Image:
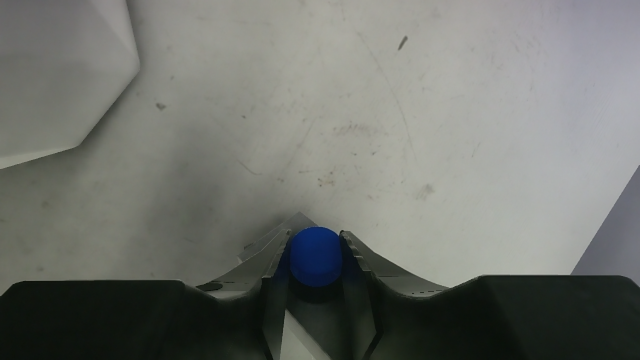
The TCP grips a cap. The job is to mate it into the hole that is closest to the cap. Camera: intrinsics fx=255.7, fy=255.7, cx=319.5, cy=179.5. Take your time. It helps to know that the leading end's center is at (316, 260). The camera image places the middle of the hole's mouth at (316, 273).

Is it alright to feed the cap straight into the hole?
Not yet. Move the cap 6.8 mm toward the viewer. Then slide it straight in.
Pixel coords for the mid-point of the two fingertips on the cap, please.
(316, 226)
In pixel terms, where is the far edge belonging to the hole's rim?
(317, 247)
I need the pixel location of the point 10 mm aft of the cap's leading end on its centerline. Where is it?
(317, 250)
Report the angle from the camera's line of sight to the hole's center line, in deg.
30 degrees
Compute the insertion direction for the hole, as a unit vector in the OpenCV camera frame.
[-0.02, 0.76, 0.65]
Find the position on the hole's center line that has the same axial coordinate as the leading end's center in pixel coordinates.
(316, 271)
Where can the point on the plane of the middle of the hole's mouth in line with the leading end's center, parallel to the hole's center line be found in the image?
(316, 261)
